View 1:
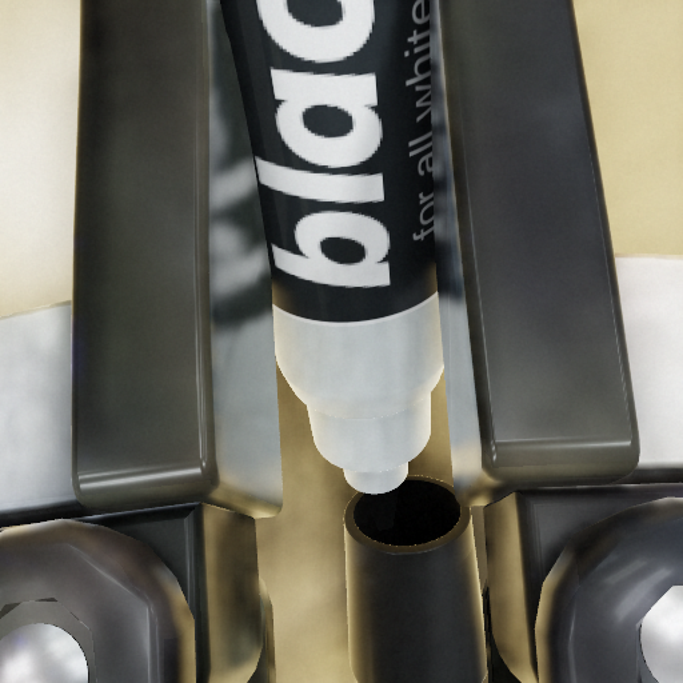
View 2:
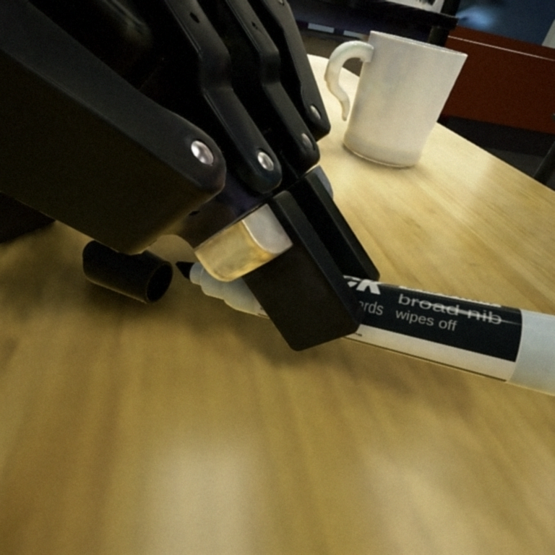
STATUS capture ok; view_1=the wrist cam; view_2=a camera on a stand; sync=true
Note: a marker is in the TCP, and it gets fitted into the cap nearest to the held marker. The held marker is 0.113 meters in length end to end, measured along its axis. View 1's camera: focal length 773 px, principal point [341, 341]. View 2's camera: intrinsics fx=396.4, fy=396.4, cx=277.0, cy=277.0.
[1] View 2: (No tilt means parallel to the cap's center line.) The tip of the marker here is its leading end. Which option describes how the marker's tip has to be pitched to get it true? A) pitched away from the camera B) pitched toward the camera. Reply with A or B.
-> B
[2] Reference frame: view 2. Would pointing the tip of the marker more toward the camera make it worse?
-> No
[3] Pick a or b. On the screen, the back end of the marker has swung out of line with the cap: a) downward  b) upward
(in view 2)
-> b
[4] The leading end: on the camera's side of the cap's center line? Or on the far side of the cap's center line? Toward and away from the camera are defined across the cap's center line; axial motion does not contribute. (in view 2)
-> Camera's side
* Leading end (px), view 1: [382, 519]
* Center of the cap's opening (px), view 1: [406, 510]
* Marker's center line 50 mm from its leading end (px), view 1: [334, 61]
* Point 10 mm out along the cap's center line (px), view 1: [401, 440]
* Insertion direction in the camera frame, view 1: [0.10, 0.91, 0.40]
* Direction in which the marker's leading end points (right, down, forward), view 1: [0.10, 0.80, 0.59]
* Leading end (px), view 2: [177, 266]
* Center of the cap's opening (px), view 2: [159, 283]
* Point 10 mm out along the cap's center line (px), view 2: [184, 294]
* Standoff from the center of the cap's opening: 5 mm
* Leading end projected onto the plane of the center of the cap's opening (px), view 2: [165, 261]
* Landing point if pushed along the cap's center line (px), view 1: [385, 552]
